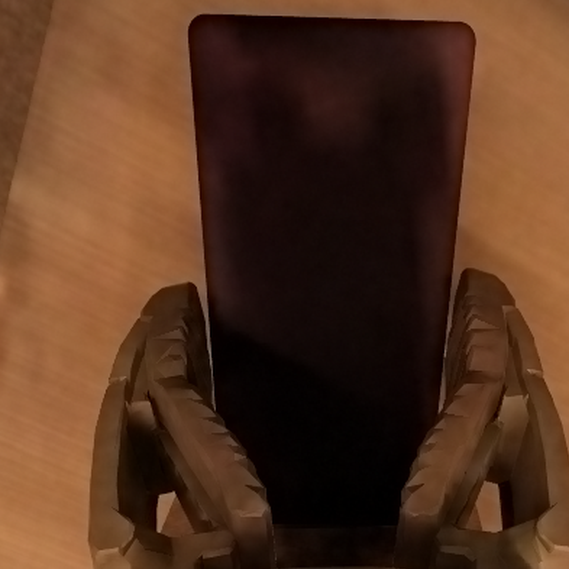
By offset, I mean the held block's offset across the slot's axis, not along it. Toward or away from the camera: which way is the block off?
Toward the camera

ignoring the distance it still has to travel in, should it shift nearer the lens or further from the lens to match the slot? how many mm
further from the lens, 4.8 mm

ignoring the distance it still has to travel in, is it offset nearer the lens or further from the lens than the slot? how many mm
nearer the lens, 4.8 mm

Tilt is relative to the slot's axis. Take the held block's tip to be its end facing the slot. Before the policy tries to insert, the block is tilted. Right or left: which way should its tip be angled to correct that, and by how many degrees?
Right, 3.2 degrees

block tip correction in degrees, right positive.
3.2

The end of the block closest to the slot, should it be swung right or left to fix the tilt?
It should be swung right.

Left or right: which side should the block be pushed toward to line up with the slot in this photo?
right

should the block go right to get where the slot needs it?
yes

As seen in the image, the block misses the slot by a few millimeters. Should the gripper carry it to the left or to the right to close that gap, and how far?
To the right, 2.9 mm
